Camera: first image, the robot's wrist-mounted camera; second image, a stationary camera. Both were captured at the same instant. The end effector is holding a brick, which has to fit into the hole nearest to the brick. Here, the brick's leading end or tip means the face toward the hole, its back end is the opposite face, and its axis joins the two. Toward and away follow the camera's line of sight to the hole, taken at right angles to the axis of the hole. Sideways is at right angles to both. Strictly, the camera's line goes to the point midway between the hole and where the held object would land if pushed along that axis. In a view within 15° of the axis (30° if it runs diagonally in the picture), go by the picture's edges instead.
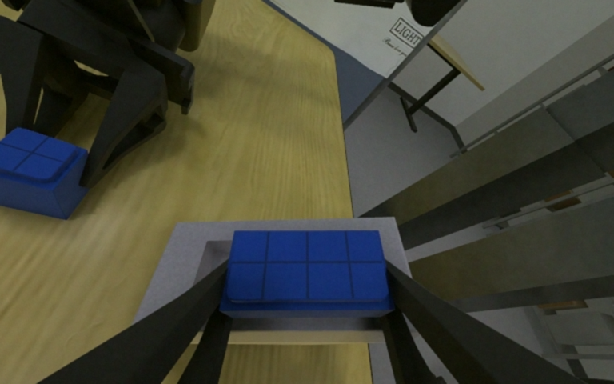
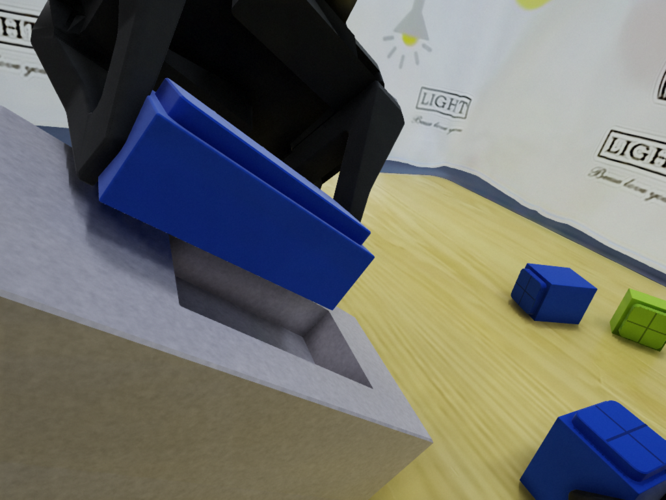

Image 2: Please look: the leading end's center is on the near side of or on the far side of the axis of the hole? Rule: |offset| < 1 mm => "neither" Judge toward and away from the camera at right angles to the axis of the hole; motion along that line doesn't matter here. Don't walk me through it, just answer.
near side
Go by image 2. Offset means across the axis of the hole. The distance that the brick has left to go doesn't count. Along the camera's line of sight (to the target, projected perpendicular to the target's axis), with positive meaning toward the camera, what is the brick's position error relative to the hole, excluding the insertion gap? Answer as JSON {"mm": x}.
{"mm": 7.3}
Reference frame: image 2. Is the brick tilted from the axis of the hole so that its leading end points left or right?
right
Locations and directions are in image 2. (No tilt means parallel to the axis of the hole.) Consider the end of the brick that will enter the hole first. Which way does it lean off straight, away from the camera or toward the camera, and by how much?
Toward the camera, 2°
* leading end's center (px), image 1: (306, 279)
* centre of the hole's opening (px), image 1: (262, 271)
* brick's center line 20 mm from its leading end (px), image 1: (307, 265)
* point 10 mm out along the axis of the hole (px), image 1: (257, 263)
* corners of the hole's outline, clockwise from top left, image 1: (207, 240), (326, 238), (330, 309), (184, 310)
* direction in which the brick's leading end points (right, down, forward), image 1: [-0.01, 0.58, 0.81]
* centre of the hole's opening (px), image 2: (277, 309)
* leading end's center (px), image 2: (224, 236)
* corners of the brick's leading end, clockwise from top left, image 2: (96, 149), (291, 255), (332, 311), (98, 201)
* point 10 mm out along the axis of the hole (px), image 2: (300, 284)
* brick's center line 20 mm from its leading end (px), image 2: (269, 174)
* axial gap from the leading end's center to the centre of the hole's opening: 0.77 cm
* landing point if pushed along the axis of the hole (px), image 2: (205, 257)
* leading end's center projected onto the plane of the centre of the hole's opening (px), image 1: (307, 284)
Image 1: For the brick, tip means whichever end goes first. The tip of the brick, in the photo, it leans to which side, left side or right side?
left
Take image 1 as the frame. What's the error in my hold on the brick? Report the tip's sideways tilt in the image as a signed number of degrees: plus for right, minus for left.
-2°
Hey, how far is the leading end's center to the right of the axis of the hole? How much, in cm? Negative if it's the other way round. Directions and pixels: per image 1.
1.91
